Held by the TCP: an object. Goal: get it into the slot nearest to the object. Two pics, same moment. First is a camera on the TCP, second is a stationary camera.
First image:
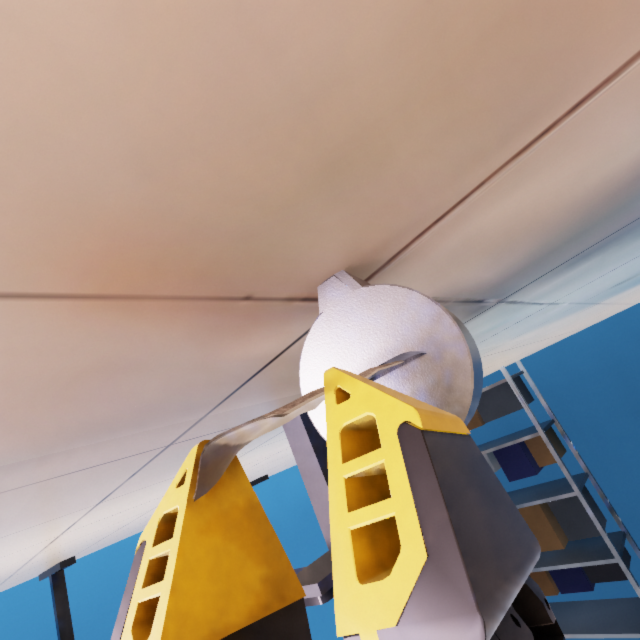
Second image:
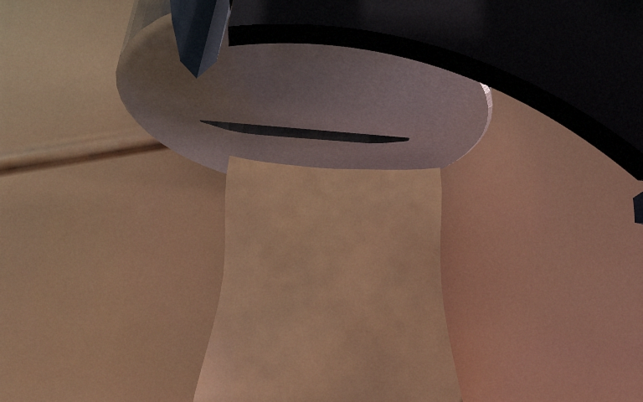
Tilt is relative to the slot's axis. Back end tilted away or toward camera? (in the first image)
toward
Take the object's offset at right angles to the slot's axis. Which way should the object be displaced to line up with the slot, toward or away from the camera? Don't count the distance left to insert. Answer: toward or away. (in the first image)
toward
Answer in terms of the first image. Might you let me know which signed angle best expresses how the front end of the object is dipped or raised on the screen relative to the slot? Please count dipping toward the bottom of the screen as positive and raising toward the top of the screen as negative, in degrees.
-8°
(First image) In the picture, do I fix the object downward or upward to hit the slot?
Fix it upward in the picture.
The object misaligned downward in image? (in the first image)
Yes
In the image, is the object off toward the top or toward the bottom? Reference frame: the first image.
Bottom
